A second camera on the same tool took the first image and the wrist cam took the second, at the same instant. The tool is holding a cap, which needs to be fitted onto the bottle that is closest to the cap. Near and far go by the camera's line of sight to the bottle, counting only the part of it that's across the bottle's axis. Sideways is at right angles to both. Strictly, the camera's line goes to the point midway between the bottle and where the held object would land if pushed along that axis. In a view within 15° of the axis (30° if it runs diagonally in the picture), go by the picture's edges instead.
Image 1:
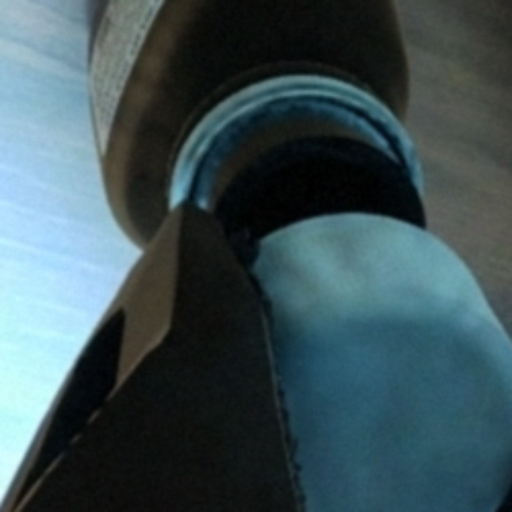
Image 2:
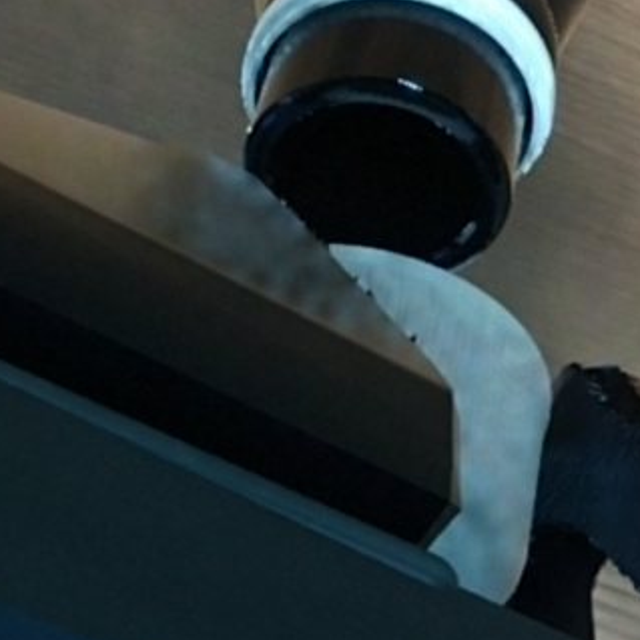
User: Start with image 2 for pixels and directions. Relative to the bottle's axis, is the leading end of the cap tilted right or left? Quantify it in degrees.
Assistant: Right, 1°
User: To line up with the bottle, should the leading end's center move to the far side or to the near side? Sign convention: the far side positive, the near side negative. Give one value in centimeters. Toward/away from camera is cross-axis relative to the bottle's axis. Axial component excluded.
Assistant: 0.19
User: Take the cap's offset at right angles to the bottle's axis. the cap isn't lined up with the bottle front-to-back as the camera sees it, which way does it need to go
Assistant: back, away from the camera
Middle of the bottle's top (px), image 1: (318, 243)
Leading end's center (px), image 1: (338, 357)
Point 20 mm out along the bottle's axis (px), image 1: (356, 325)
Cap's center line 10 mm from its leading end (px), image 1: (361, 410)
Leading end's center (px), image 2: (355, 380)
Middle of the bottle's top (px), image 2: (373, 191)
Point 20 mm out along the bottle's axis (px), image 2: (332, 359)
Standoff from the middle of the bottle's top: 2.32 cm
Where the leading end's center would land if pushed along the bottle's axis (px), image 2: (400, 180)
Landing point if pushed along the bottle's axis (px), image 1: (296, 258)
